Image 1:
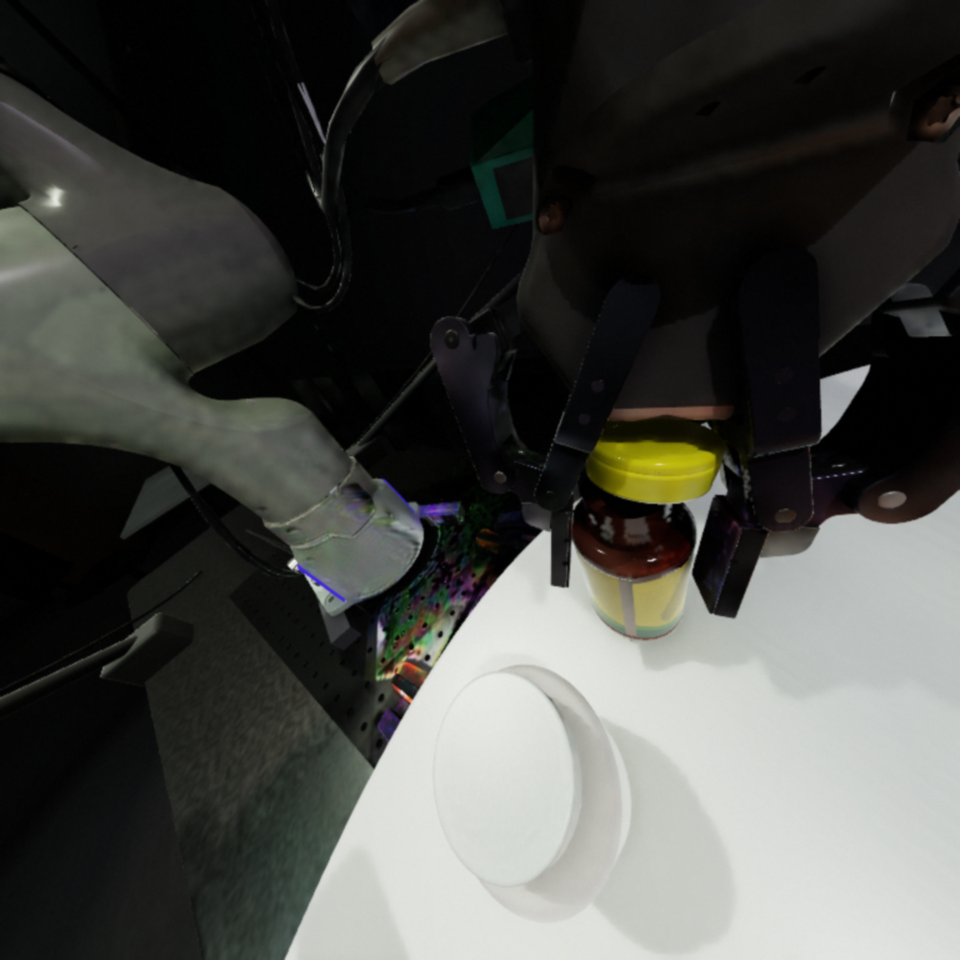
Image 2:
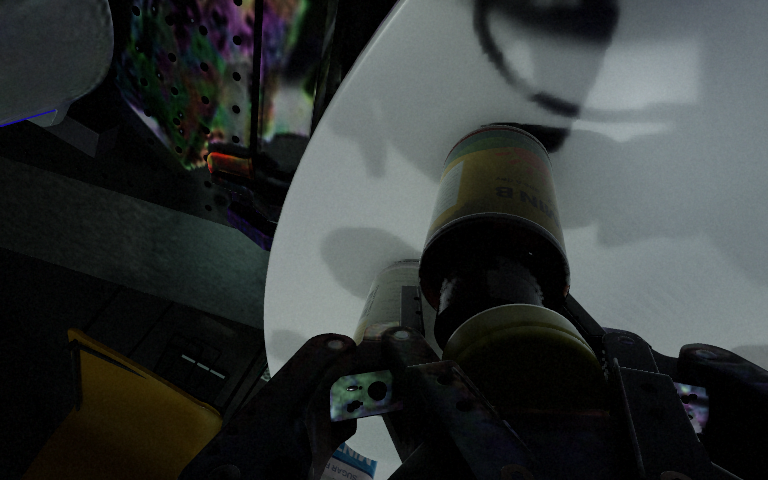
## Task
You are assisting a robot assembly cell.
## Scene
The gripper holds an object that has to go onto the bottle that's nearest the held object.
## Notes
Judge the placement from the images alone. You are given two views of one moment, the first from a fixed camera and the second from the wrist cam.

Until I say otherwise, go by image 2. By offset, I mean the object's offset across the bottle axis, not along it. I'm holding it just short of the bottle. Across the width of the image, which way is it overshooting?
To the right.

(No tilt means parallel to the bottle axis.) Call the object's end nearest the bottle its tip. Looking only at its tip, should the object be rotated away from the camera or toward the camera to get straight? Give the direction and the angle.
Toward the camera, 12°

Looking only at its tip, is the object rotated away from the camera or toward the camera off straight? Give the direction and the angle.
Away from the camera, 12°

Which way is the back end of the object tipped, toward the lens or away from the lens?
Toward the lens

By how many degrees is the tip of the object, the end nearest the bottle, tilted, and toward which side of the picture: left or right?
12° to the left

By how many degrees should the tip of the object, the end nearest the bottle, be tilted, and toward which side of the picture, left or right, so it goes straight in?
12° to the right

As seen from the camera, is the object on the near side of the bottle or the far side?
far

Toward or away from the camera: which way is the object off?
Away from the camera

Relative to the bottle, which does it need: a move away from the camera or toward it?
toward
